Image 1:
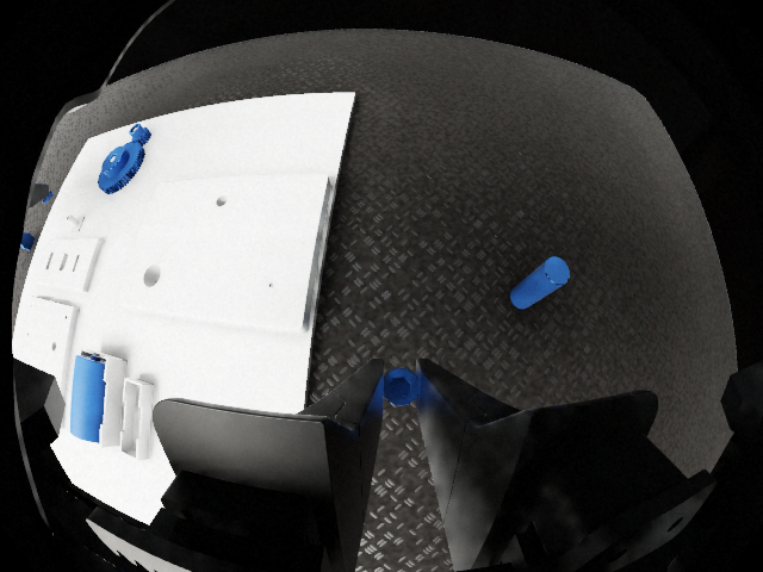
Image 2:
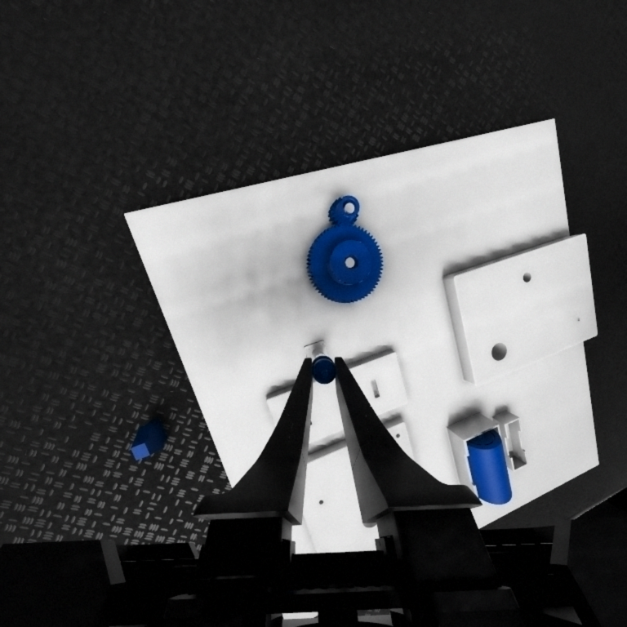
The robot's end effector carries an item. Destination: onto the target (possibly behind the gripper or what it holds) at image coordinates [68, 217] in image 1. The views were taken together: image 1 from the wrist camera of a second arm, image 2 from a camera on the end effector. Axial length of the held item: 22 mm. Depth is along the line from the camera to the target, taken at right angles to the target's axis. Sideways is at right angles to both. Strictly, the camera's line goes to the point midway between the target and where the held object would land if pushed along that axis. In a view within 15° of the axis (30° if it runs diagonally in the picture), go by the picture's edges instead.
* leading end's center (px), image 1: (48, 198)
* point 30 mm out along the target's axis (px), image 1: (49, 203)
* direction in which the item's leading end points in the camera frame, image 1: [0.10, 0.49, 0.87]
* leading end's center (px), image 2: (322, 367)
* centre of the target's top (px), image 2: (320, 358)
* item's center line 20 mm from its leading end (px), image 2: (325, 373)
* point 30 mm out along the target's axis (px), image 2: (330, 371)
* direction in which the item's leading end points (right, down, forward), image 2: [-0.02, 0.06, 1.00]
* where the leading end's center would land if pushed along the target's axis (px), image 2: (313, 354)
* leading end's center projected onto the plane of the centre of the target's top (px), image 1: (68, 213)
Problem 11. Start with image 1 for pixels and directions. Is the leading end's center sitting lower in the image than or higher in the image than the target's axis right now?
higher
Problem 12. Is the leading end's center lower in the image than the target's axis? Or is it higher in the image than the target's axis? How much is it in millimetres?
higher, 4 mm
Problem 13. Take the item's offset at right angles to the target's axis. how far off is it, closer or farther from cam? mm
farther, 5 mm
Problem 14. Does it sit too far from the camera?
Yes.
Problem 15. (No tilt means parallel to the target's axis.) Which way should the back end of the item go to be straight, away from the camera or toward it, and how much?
Toward the camera, 9 degrees.
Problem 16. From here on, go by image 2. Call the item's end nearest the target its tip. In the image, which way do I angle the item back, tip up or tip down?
Tip up
